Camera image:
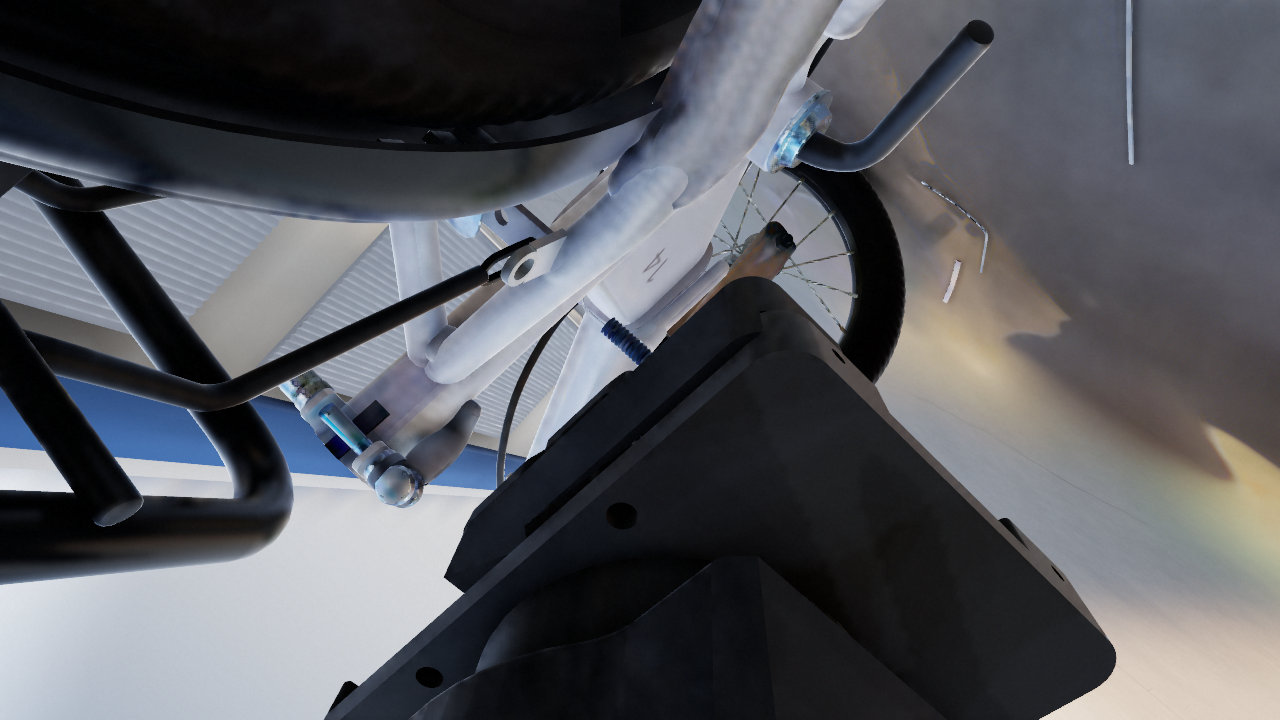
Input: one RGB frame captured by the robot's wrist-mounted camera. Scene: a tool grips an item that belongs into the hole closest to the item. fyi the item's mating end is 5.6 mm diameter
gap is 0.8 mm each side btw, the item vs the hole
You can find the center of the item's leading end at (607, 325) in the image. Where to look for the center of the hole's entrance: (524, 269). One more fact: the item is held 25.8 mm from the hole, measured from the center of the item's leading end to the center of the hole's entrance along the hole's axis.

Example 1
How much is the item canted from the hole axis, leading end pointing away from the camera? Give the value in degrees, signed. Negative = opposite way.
-1
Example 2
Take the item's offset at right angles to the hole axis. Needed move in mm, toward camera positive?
7 mm
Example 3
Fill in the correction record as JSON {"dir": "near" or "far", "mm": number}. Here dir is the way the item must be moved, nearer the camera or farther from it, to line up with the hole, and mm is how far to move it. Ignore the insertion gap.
{"dir": "near", "mm": 7}
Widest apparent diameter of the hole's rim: 27 px
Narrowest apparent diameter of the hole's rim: 11 px
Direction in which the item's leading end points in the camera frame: [-0.73, -0.66, 0.18]
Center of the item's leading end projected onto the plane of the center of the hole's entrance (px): (541, 264)
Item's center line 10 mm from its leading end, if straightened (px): (634, 349)
